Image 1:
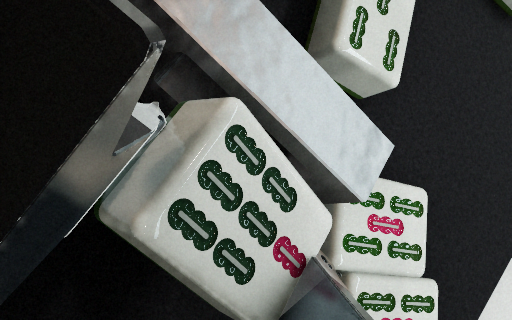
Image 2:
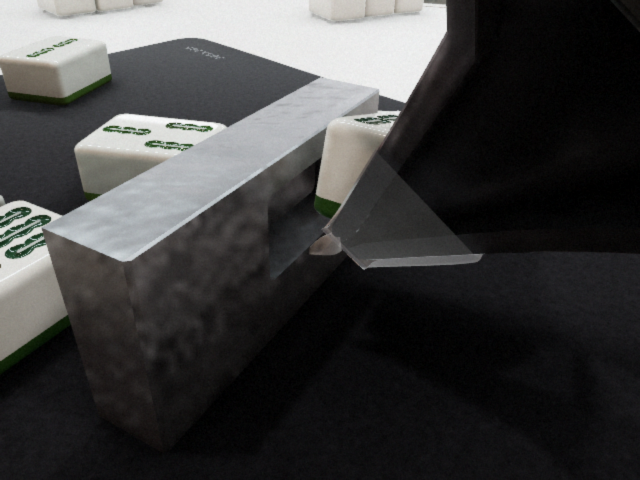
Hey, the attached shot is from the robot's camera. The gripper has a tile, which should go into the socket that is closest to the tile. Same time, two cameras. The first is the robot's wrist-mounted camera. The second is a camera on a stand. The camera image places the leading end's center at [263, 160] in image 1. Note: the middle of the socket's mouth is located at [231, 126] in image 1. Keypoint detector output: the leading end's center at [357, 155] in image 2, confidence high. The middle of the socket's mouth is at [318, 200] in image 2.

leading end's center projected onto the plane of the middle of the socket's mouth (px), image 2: [336, 150]
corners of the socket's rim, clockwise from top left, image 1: [180, 48], [316, 177], [269, 183], [151, 79]
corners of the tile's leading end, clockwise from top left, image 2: [324, 116], [396, 109], [380, 184], [308, 213]
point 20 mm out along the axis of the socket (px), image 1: [187, 186]
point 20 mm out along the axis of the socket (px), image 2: [391, 221]
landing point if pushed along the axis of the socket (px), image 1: [275, 142]

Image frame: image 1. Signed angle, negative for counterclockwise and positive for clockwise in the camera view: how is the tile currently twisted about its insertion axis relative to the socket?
16°

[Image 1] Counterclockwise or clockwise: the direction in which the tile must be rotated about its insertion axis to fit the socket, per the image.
counterclockwise

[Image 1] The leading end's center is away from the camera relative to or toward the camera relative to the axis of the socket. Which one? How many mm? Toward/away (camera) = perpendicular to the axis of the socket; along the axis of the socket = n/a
toward, 7.3 mm
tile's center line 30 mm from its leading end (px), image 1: [191, 266]

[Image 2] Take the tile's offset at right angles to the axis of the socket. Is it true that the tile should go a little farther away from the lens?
No

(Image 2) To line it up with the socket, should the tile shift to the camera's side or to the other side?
the camera's side
